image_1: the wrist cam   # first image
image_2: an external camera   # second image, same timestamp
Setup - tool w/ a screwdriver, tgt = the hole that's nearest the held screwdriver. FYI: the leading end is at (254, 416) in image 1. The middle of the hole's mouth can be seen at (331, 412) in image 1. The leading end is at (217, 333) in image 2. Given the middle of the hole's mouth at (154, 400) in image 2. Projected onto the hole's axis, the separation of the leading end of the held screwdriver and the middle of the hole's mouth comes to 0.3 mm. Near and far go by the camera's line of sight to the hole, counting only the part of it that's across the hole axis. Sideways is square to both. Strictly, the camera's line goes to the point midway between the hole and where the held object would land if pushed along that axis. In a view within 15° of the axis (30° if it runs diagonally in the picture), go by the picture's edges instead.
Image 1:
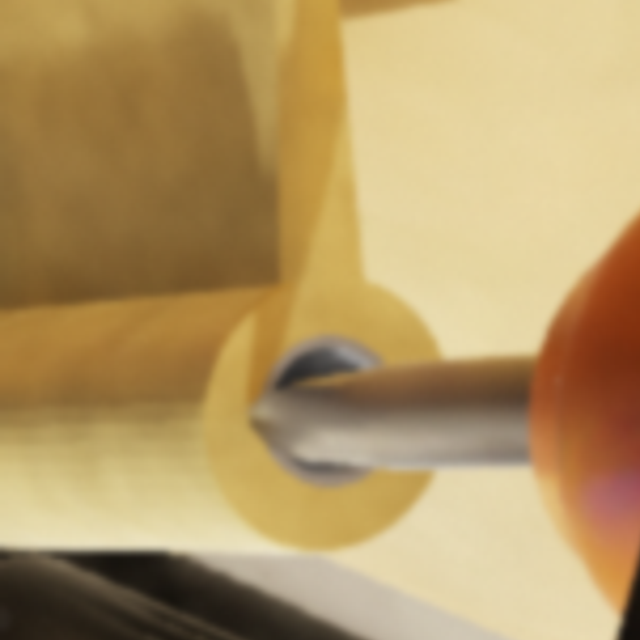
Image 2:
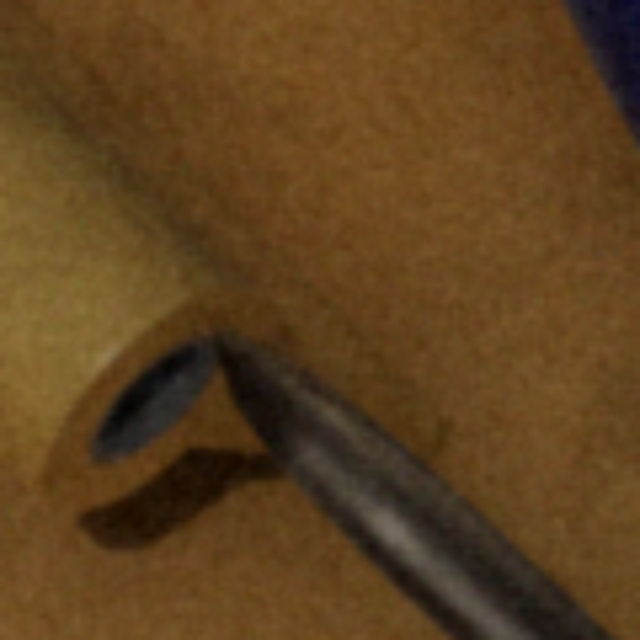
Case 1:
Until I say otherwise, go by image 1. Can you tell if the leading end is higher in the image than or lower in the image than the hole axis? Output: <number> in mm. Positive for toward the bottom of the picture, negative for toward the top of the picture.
0.1
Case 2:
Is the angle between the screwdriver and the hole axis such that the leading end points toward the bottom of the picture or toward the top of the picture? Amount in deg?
1° up
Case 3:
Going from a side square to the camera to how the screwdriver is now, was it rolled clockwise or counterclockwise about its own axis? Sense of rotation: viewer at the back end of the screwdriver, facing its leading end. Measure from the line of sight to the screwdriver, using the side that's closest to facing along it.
counterclockwise
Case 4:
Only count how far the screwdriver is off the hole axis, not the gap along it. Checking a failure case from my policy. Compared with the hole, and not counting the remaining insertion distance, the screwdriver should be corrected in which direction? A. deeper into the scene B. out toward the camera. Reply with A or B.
A
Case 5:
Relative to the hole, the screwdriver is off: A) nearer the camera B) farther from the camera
A
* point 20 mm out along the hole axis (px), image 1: (527, 405)
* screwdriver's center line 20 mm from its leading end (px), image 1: (449, 415)
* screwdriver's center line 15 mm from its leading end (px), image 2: (406, 521)
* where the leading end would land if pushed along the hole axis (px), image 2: (214, 330)
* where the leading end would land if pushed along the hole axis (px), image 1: (252, 416)
